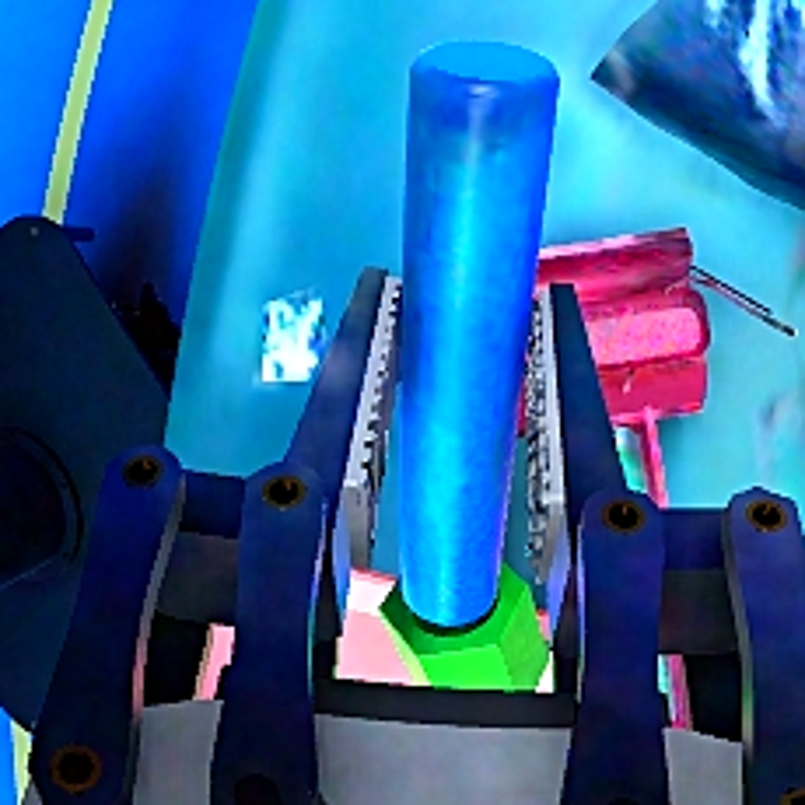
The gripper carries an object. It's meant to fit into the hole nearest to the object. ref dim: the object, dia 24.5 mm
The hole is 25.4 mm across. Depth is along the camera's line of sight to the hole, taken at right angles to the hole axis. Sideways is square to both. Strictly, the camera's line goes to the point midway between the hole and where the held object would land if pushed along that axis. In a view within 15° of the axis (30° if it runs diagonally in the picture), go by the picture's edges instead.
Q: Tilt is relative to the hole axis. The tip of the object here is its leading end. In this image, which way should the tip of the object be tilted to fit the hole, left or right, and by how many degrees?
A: Right, 12.7 degrees

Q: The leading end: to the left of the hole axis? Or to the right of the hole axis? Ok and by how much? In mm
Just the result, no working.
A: 0 mm

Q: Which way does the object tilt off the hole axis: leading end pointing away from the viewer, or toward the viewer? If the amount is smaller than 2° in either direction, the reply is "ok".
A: Away

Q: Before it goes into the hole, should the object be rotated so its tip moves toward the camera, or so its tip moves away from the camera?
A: It should be rotated so its tip moves toward the camera.

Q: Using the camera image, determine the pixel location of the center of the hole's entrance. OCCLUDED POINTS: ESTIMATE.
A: [452, 597]

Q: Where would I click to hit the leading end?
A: [448, 590]

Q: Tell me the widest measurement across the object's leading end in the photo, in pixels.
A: 92

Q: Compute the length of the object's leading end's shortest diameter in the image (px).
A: 72

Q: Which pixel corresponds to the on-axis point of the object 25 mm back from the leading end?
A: [452, 533]

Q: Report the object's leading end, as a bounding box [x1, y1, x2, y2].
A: [403, 555, 494, 628]

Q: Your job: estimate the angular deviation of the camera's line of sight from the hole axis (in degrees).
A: 37.7

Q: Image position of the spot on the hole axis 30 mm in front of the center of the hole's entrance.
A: [426, 526]

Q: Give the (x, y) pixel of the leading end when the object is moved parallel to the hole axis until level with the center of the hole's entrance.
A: [451, 598]
